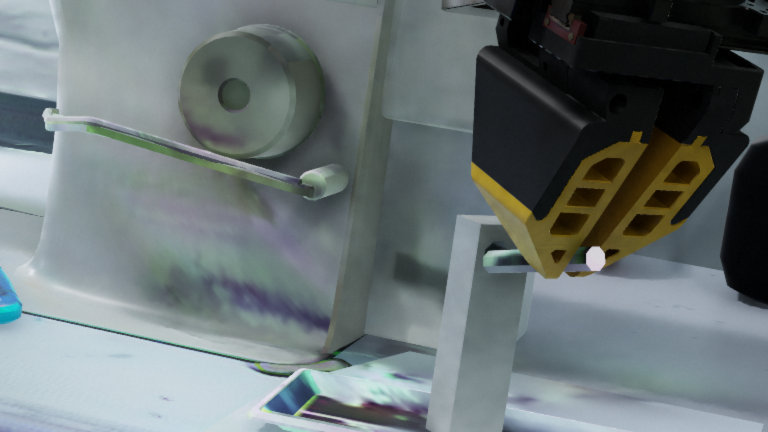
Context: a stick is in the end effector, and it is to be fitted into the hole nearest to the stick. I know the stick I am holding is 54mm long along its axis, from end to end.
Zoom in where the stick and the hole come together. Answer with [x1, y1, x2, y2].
[440, 210, 540, 310]
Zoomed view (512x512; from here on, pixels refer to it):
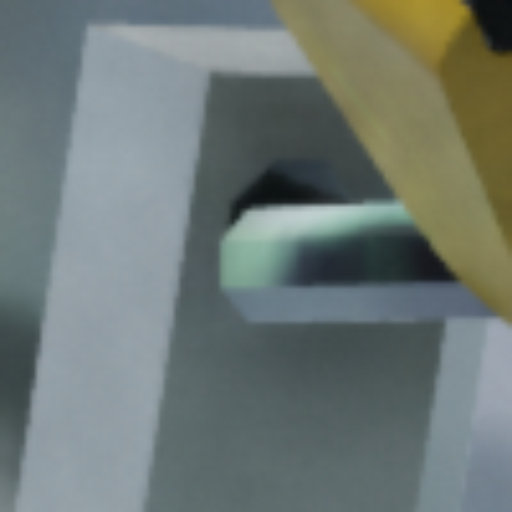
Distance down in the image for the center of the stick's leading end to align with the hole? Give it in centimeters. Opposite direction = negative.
-0.2
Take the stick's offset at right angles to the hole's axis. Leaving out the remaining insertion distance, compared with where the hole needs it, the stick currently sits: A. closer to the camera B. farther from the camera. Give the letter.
A
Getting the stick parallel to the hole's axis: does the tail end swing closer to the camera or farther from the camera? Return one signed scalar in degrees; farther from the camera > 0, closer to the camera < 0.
5
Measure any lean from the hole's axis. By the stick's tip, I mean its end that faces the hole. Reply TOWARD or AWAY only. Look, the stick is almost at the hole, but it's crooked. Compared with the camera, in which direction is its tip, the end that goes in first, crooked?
AWAY
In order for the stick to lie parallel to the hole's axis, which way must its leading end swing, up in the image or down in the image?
up
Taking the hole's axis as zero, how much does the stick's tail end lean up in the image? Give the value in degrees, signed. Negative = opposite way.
14
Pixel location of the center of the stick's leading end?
(267, 265)
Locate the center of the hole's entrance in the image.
(290, 235)
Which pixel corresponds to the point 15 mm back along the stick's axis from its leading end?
(404, 261)
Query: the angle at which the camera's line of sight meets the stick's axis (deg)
35 degrees
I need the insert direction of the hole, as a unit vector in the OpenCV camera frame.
[-0.52, -0.21, 0.83]
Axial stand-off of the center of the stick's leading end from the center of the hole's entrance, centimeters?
0.4 cm
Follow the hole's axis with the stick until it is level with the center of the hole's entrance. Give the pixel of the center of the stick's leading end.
(232, 251)
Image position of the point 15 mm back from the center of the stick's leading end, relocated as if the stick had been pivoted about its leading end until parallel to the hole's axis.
(402, 321)
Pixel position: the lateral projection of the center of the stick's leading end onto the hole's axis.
(325, 250)
